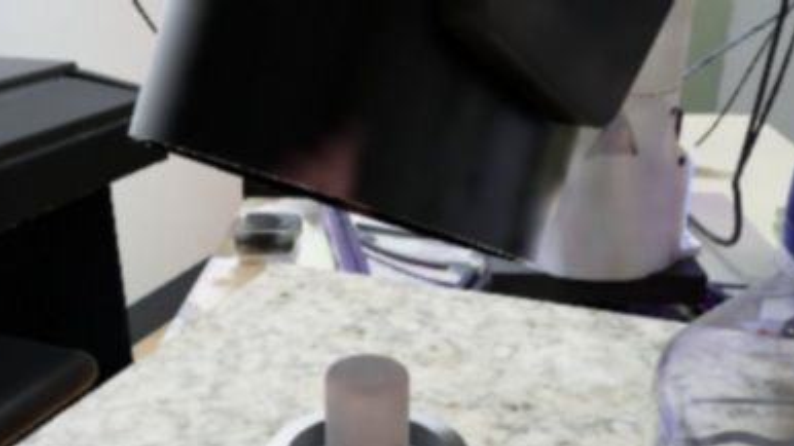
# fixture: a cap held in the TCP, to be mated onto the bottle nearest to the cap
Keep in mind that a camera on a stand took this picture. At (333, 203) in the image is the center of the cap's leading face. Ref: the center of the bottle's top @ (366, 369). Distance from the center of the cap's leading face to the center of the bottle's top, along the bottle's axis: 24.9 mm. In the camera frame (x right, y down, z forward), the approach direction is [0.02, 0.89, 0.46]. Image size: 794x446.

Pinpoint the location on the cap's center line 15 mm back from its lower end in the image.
(371, 84)
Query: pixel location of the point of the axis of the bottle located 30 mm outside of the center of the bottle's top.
(366, 155)
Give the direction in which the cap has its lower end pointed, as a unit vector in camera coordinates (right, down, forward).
[-0.31, 0.94, 0.15]
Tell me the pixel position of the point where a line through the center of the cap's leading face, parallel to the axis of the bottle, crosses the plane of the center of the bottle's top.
(336, 381)
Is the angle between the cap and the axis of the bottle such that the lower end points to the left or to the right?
left
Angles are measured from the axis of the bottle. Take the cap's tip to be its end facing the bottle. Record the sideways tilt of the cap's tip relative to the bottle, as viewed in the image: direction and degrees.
Left, 19°
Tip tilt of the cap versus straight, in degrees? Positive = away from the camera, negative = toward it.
-19°
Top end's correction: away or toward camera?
toward
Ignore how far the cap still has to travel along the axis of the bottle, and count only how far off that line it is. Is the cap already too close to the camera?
Yes
